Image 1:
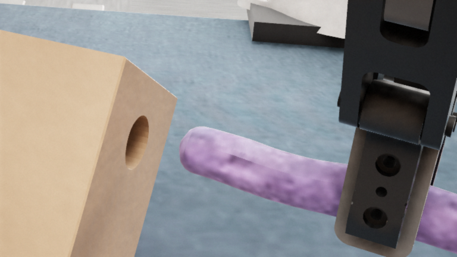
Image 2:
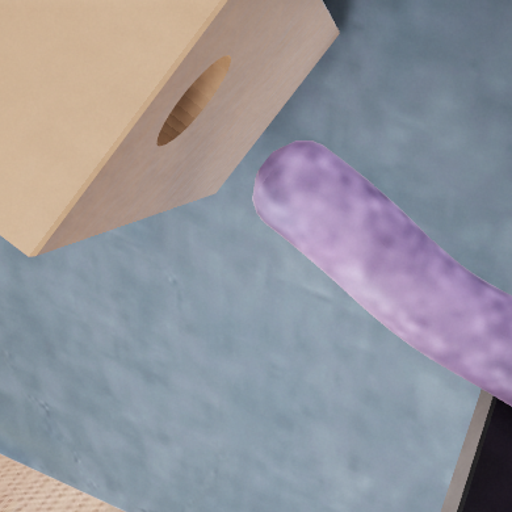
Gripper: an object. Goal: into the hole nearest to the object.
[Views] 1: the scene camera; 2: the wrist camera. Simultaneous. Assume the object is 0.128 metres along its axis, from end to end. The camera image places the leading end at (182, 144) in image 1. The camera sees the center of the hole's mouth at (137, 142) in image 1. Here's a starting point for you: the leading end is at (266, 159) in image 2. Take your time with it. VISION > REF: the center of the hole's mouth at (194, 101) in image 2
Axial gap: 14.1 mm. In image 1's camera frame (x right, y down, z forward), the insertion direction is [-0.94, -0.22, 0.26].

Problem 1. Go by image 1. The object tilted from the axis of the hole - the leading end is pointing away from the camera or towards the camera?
Away
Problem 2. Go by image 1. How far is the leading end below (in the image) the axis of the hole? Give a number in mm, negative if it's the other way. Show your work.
Leading end at (182, 144), hole at (137, 142)
Gap along the axis ≈ 14.1 mm
Pushed straight in, it lands at (140, 134)
Its miss has a component of 9.2 px up in the image
Scale that way ≈ 3.23 px/mm
Offset = 9.2 / 3.23 = 2.8 mm
Final answer: -2.8
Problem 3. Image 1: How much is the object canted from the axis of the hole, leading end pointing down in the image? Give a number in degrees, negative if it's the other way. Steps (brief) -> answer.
Leading end at (182, 144)
50 mm back along its center line: (337, 193)
If it were straight, that would be at (341, 182)
The difference has a component of 11.9 px down in the image
At about 3.45 px/mm, that's 11.9 / 3.45 = 3.4 mm
Its tail end leans asin(3.4 / 50) = 4° that way, so its leading end points up in the image
Final answer: -4
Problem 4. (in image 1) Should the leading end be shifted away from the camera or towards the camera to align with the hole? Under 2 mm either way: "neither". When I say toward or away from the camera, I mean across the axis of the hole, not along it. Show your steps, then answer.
Image 1: leading end at (182, 144), hole at (137, 142)
Image 2: leading end at (266, 159), hole at (194, 101)
Let g be the gap along the axis, d the offset away from image 1's camera, and s the offset downward in image 1
s ≈ -2.8 mm
In image 1 it looks 13.4 mm out along the axis: 0.94 g + 0.35 d = 13.4
In image 2 it looks 0.1 mm across the axis (down is positive): -0.98 d - 0.21 s = 0.1
Solving: g = 14.1 mm, d = 0.5 mm
Final answer: neither
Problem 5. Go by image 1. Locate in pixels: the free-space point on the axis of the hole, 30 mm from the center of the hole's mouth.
(228, 164)
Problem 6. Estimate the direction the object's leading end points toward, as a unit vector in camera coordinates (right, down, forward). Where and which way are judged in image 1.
[-0.91, -0.28, 0.29]
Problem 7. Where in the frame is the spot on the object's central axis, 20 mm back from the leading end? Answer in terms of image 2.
(367, 243)
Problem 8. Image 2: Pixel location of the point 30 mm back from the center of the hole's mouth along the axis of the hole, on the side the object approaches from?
(349, 225)
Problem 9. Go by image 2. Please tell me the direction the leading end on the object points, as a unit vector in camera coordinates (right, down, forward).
[-0.76, -0.63, -0.18]
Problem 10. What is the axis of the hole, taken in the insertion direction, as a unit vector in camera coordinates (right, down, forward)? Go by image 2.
[-0.78, -0.62, -0.10]
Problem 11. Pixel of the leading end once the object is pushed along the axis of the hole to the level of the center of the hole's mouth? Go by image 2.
(191, 99)
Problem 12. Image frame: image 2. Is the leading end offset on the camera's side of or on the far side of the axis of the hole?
Camera's side
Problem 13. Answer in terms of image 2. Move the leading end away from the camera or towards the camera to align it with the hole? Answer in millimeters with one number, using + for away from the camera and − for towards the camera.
2.9
